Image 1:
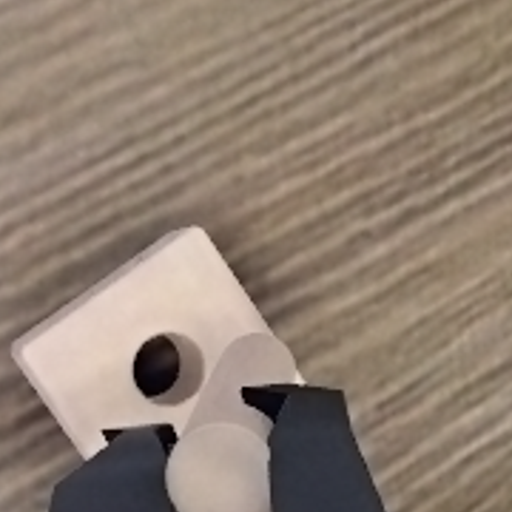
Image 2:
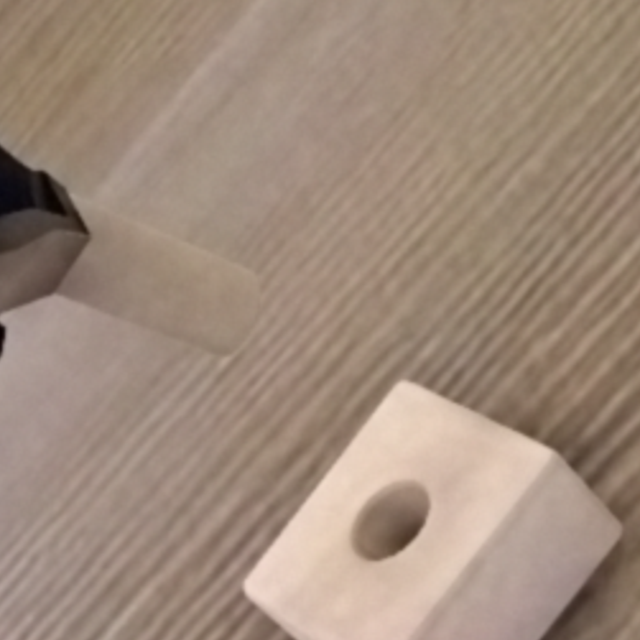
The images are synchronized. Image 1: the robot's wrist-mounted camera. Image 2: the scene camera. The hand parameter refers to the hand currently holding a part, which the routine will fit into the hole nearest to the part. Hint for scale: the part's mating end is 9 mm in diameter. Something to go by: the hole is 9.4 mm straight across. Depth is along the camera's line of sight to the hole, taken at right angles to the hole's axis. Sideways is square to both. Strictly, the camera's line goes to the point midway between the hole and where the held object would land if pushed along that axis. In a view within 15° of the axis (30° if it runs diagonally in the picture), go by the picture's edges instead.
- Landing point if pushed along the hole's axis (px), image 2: (414, 495)
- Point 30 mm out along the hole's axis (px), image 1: (222, 381)
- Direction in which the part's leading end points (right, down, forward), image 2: [0.81, 0.21, 0.56]
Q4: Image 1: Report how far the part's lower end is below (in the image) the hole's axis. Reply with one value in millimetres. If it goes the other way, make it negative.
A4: -1
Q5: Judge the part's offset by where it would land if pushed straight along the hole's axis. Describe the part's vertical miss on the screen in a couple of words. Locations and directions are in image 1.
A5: Too far up
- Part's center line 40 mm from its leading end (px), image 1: (226, 446)
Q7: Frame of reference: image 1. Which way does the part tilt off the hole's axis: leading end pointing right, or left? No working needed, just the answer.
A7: Right
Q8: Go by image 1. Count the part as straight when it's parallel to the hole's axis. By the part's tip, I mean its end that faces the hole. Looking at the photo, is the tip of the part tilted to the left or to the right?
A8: To the right.
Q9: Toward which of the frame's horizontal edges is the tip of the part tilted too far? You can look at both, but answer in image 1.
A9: Toward the top edge
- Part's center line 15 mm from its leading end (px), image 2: (104, 261)
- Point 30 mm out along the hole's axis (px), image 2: (219, 352)
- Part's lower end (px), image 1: (256, 371)
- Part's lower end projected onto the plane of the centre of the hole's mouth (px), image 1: (194, 360)
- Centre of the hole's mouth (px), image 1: (169, 369)
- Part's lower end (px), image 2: (234, 314)
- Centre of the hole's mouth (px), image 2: (388, 518)
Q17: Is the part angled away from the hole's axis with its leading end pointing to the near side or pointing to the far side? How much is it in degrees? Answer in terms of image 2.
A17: Near side, 2°
